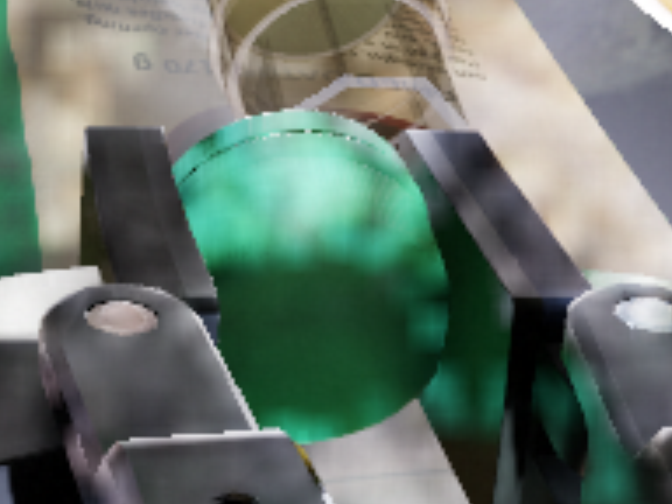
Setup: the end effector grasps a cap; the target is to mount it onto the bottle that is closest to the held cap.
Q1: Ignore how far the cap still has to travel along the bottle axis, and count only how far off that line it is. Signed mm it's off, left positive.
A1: 9.2 mm

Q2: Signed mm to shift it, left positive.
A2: -9.2 mm

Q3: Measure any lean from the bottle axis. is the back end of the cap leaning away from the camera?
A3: no

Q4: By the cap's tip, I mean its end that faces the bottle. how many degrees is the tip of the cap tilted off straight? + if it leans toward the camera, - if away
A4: -5°

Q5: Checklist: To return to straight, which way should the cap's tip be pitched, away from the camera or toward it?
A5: The tip should be pitched 5° toward the camera.

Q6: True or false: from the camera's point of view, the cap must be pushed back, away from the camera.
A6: True

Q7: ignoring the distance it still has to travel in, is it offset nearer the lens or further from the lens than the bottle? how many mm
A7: nearer the lens, 3.5 mm
